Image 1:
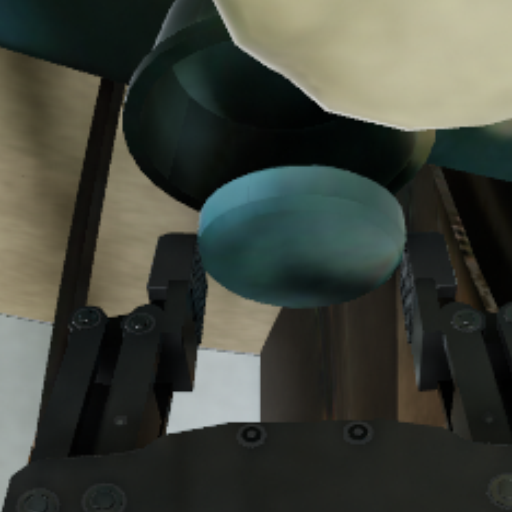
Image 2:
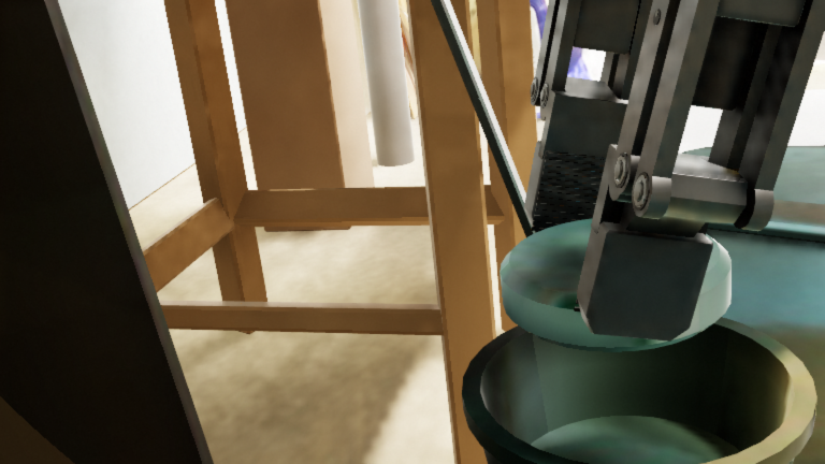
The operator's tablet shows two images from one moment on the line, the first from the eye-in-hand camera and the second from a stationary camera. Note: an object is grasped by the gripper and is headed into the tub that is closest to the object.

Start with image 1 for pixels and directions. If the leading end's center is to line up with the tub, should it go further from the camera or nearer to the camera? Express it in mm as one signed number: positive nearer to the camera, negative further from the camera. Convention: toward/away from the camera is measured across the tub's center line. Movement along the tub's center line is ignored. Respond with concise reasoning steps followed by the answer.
Image 1: leading end at (301, 220), tub at (278, 137)
Image 2: leading end at (614, 303), tub at (630, 377)
Let g be the gap along the axis, d the offset away from image 1's camera, and s the offset to the right in image 1
s ≈ 4.9 mm
In image 1 it looks 18.1 mm out along the axis: 0.76 g + 0.65 d - 0.01 s = 18.1
In image 2 it looks -2.9 mm across the axis (right is positive): -0.97 d + 0.25 s = -2.9
Solving: g = 20.2 mm, d = 4.3 mm
So: +4.3
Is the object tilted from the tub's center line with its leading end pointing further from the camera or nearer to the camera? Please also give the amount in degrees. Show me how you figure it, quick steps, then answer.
If it were straight, the object would be seen about 55° from end-on
It's seen about 56° from end-on
Its tail end leans 56 - 55 = 1° further from the camera, so its leading end points nearer to the camera
So: 1° nearer
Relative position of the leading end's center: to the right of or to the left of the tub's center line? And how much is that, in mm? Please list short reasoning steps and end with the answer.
Leading end at (301, 220), tub at (278, 137)
Gap along the axis ≈ 20.2 mm
Pushed straight in, it lands at (300, 149)
Its miss has a component of 21.3 px to the right
Scale that way ≈ 4.36 px/mm
Offset = 21.3 / 4.36 = 4.9 mm
So: 4.9 mm right
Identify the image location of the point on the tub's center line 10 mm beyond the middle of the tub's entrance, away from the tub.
(278, 171)
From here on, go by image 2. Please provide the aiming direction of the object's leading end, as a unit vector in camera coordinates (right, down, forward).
[0.12, 0.93, 0.34]
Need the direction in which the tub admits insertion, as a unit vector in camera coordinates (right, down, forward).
[0.10, 0.93, 0.35]
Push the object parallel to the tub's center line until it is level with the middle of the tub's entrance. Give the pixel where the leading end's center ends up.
(616, 392)
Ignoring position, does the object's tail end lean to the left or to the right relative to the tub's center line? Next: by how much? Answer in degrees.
1° left
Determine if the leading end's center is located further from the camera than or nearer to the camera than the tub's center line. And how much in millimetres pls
5.8 mm nearer
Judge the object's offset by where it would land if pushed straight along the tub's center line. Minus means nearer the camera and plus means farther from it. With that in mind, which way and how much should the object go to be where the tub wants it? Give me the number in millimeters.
+5.8 mm
